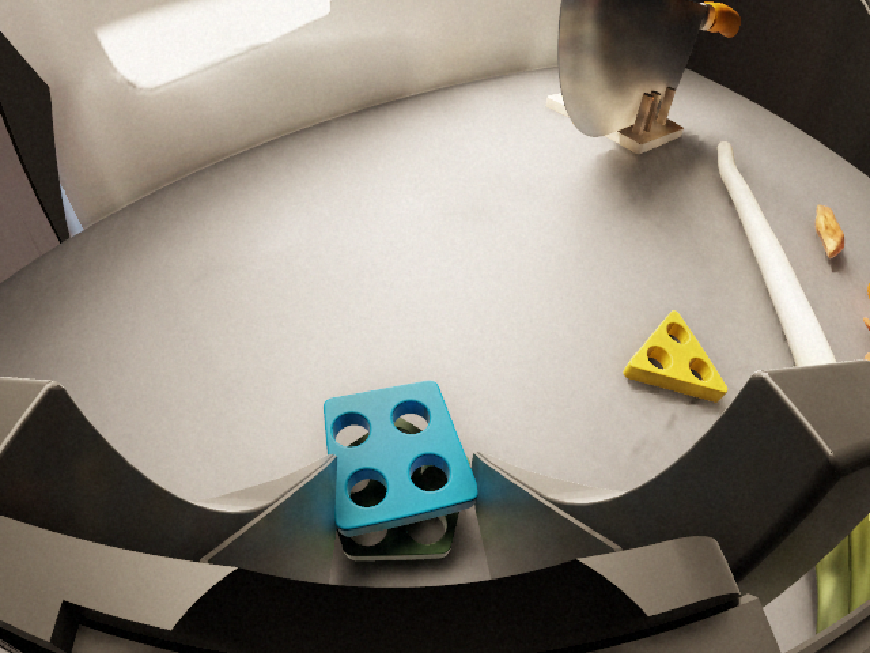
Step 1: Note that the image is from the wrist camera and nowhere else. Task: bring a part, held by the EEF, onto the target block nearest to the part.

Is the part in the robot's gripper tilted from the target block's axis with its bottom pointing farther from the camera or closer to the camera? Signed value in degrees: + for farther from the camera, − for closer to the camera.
-1
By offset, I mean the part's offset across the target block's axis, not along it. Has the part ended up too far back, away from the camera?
Yes
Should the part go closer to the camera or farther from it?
Closer
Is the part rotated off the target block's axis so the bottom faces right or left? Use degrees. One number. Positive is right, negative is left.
+1
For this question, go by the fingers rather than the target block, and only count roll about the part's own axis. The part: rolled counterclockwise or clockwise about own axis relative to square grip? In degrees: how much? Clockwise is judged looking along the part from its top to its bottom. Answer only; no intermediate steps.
13 deg counterclockwise
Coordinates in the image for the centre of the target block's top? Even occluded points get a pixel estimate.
(395, 488)
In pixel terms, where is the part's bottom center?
(393, 459)
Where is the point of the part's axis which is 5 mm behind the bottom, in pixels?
(392, 452)
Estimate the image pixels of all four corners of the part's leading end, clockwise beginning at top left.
(317, 413), (437, 389), (478, 506), (341, 539)
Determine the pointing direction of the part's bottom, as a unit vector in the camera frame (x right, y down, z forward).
[-0.05, 0.66, 0.75]
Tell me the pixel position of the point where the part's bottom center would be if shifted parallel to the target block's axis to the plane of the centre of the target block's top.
(393, 465)
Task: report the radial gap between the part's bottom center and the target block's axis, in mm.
8
